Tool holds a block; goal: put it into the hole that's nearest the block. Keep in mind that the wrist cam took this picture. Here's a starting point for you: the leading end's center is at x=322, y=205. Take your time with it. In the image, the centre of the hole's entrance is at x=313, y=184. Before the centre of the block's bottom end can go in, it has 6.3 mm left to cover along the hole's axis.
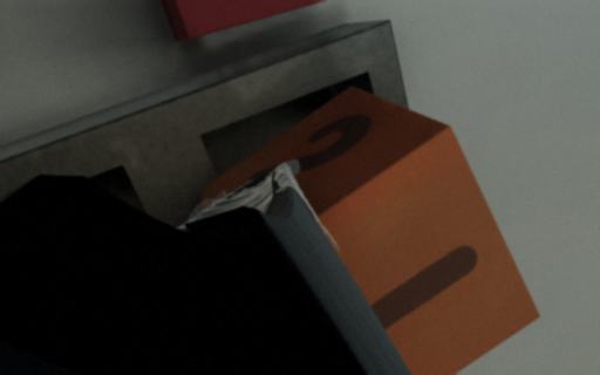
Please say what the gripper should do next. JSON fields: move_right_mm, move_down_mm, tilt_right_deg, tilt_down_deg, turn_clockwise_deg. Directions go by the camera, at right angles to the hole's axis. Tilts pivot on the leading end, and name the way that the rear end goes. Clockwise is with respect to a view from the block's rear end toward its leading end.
{"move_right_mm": -0.6, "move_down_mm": -4.6, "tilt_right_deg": 5, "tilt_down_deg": -3, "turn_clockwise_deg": 15}
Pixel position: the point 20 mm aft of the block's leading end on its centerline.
x=343, y=236
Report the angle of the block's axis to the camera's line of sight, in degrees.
28
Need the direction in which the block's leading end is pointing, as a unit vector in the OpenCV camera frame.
[-0.22, -0.35, 0.91]
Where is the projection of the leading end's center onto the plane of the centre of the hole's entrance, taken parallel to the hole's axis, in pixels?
x=315, y=198
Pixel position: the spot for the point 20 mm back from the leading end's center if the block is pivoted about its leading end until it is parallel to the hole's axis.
x=350, y=232
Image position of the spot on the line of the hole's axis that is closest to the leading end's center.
x=320, y=190
